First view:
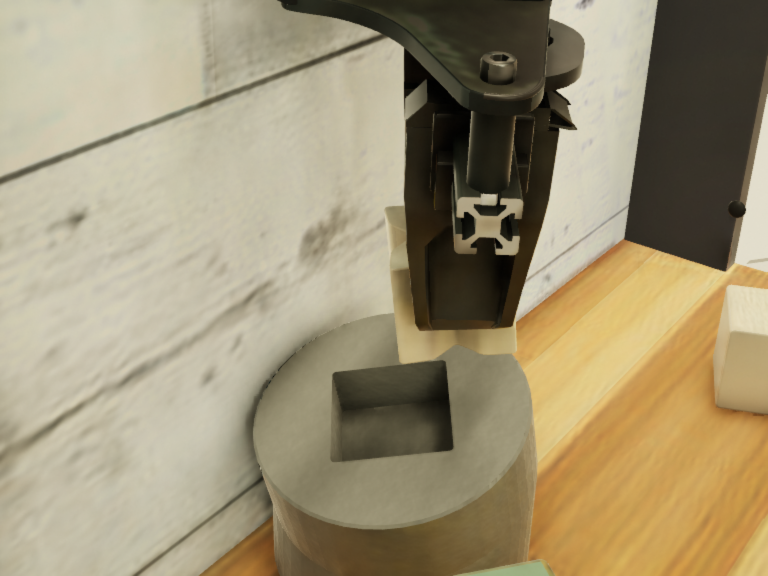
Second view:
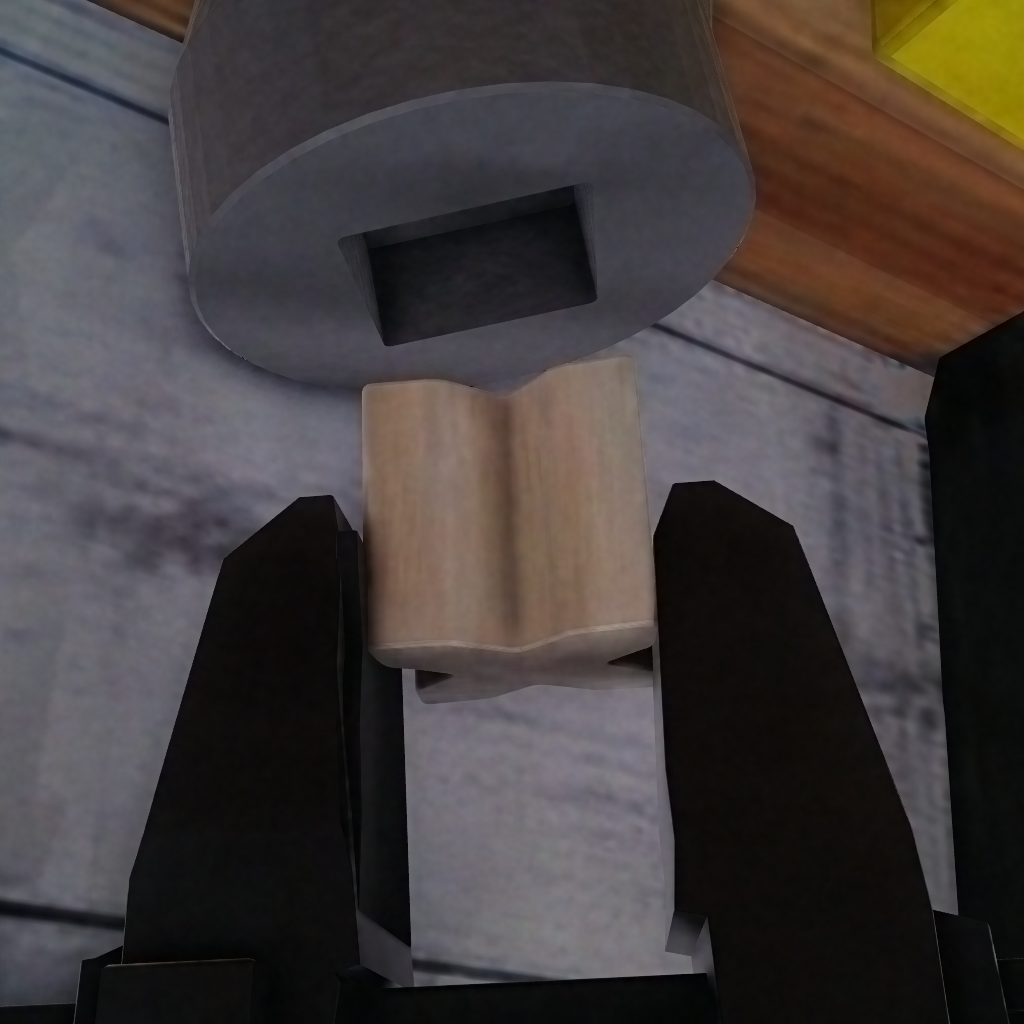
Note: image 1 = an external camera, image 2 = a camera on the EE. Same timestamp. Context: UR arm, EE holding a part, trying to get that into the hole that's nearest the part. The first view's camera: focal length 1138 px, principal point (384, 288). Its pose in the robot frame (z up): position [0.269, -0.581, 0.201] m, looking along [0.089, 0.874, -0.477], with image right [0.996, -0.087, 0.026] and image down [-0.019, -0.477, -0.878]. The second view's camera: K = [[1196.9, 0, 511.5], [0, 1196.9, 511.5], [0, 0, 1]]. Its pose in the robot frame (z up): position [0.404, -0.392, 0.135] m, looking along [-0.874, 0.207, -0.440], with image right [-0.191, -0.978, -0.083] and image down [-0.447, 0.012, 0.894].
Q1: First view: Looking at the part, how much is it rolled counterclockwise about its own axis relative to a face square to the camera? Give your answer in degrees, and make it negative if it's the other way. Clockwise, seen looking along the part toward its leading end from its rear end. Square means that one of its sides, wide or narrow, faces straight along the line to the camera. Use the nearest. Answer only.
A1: +3

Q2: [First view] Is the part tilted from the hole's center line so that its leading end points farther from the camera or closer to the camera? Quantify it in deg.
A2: 7 degrees closer

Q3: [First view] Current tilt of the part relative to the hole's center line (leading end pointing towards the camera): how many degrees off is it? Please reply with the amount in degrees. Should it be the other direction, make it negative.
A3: +7

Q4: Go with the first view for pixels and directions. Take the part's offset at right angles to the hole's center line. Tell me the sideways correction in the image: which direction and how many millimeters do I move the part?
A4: Left, 18 mm

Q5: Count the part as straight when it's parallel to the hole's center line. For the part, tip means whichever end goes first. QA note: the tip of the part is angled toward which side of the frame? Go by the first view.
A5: Left

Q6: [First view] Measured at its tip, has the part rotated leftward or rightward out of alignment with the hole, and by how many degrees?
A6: Leftward, 4°

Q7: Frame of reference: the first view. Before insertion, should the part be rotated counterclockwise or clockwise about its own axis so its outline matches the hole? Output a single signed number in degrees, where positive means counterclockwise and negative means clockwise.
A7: -3

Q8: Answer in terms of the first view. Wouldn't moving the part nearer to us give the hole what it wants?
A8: No

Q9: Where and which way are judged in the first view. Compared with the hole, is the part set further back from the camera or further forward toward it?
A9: Further forward
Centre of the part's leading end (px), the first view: (453, 324)
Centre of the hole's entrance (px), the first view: (390, 409)
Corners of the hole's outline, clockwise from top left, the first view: (332, 372), (447, 359), (453, 450), (329, 463)
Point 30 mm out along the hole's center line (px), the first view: (370, 320)
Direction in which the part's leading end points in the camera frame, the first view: [0.09, 0.81, 0.58]
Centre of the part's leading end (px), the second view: (514, 423)
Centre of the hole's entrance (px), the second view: (478, 272)
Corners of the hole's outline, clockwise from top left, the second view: (334, 237), (592, 181), (598, 302), (385, 347)
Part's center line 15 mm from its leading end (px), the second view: (522, 570)
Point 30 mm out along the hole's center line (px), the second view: (526, 510)
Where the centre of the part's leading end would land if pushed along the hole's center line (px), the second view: (466, 189)
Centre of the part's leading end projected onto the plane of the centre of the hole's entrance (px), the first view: (465, 404)
